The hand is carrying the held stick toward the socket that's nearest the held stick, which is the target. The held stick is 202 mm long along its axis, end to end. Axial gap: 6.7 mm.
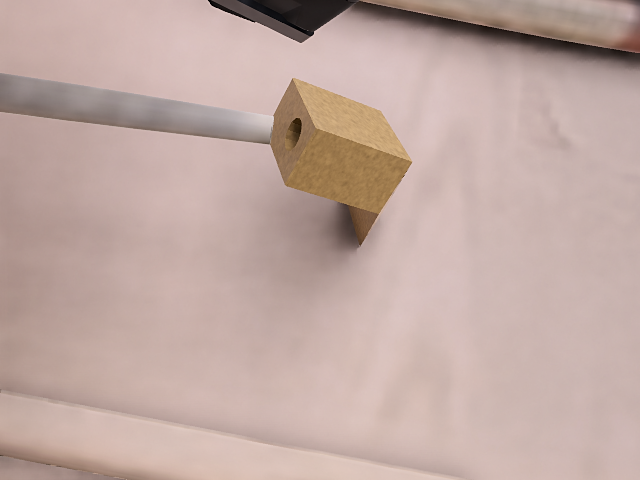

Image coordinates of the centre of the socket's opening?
(293, 134)
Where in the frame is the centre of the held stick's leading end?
(271, 130)
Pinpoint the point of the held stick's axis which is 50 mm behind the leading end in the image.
(91, 105)
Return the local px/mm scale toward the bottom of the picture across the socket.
3.6
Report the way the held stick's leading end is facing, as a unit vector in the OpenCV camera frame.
[0.99, 0.13, 0.02]
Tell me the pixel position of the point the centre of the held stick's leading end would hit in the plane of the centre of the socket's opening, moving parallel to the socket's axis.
(292, 137)
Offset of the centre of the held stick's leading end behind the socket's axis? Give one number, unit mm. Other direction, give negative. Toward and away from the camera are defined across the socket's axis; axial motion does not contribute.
-0.4
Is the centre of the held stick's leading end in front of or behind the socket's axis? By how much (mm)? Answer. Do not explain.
in front, 0.4 mm
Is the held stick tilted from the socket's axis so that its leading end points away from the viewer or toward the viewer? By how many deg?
toward, 25 degrees
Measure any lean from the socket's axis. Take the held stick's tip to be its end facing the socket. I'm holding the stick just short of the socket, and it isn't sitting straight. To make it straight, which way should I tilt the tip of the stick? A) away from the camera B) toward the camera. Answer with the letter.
A
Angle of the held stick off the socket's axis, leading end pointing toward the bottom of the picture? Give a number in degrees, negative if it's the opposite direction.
-11
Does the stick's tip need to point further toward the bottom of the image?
Yes
